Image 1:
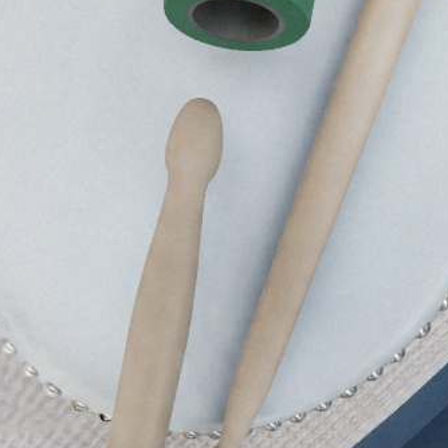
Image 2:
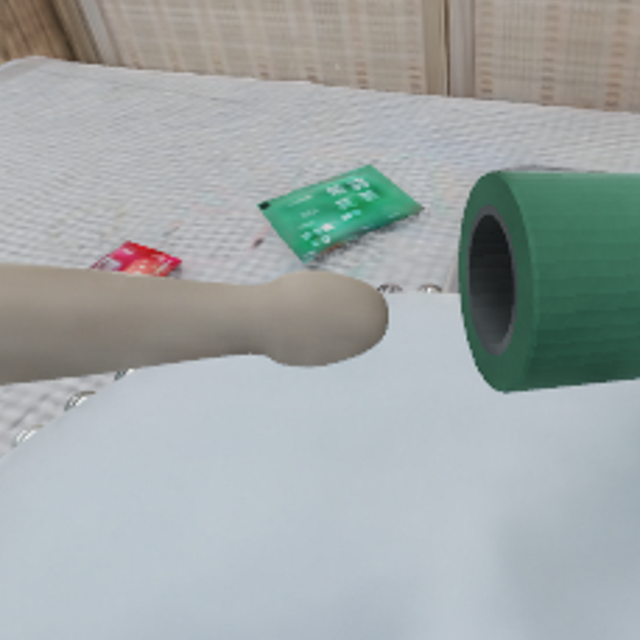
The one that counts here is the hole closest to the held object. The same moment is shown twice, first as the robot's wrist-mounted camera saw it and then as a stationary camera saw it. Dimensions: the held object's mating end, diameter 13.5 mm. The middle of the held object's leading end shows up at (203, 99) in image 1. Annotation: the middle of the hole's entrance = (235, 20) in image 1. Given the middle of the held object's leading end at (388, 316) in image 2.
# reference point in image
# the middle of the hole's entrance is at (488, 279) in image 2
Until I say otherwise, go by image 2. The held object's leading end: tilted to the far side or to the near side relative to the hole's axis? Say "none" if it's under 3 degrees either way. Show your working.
Leading end at (388, 316)
30 mm back along its center line: (164, 320)
If it were straight, that would be at (161, 330)
The difference has a component of 1.6 px to the far side
At about 1.61 px/mm, that's 1.6 / 1.61 = 1.0 mm
Its tail end leans asin(1.0 / 30) = 2° that way, so its leading end points to the near side
Answer: none
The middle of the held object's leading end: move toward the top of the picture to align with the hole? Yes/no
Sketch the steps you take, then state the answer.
Leading end at (388, 316), hole at (488, 279)
Gap along the axis ≈ 13.1 mm
Pushed straight in, it lands at (473, 311)
Its miss has a component of 31.1 px toward the bottom of the picture
Scale that way ≈ 6.9 px/mm
Offset = 31.1 / 6.9 = 4.5 mm
Answer: yes
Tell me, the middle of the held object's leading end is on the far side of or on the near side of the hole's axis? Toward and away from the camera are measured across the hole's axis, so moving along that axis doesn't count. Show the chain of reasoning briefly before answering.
Image 2: leading end at (388, 316), hole at (488, 279)
Image 1: leading end at (203, 99), hole at (235, 20)
Let g be the gap along the axis, d the offset away from image 2's camera, and s the offset downward in image 2
s ≈ 4.5 mm
In image 2 it looks 15.0 mm out along the axis: 0.94 g + 0.34 d - 0.01 s = 15.0
In image 1 it looks -4.4 mm across the axis (right is positive): -0.85 d + 0.53 s = -4.4
Solving: g = 13.1 mm, d = 8.0 mm
Answer: far side
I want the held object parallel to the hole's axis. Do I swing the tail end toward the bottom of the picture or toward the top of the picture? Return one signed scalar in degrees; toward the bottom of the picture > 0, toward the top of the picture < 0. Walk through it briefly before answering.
Leading end at (388, 316)
30 mm back along its center line: (164, 320)
If it were straight, that would be at (161, 330)
The difference has a component of 10.0 px toward the top of the picture
At about 7.73 px/mm, that's 10.0 / 7.73 = 1.3 mm
Its tail end leans asin(1.3 / 30) = 2° that way, so its leading end points toward the bottom of the picture
Answer: +2
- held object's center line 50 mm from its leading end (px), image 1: (161, 316)
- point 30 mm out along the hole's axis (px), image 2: (264, 289)
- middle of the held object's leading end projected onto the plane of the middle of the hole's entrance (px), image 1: (213, 34)
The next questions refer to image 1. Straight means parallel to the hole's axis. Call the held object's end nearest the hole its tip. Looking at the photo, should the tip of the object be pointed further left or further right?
It should be pointed further left.
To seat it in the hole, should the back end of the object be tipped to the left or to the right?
right
